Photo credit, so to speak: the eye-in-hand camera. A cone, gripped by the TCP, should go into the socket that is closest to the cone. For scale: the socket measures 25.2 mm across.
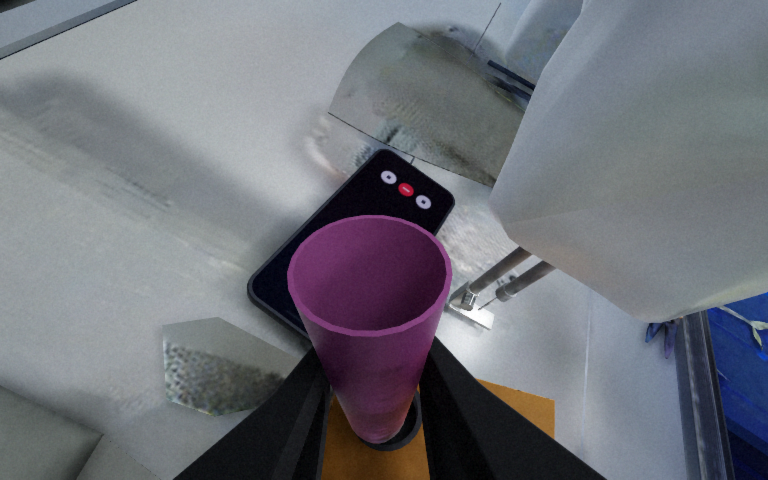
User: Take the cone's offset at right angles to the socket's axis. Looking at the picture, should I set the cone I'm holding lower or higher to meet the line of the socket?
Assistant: higher
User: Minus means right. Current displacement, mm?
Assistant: 3.3 mm
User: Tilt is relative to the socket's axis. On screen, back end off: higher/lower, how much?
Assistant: Higher, 10.4°
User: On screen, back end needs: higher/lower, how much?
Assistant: Lower, 10.4°
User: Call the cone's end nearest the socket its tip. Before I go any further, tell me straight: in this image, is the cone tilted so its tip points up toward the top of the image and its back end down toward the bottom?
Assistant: No
